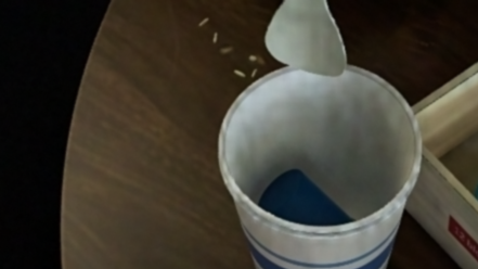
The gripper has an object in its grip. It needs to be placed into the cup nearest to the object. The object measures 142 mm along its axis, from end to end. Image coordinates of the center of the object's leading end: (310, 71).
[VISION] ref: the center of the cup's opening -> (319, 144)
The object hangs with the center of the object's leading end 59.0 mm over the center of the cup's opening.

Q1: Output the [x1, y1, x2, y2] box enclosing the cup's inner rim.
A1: [224, 66, 415, 225]
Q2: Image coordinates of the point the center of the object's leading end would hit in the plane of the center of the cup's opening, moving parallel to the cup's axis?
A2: (312, 150)
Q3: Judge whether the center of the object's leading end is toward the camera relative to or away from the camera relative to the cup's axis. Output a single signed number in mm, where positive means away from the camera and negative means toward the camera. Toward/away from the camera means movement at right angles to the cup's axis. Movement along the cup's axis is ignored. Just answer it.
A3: -2.9
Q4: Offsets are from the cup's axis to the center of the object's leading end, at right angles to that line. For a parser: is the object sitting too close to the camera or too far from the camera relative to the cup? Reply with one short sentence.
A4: It is too close to the camera.
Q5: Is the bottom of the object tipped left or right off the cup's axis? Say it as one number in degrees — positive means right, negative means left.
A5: 0
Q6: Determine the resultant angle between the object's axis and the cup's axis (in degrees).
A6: 0
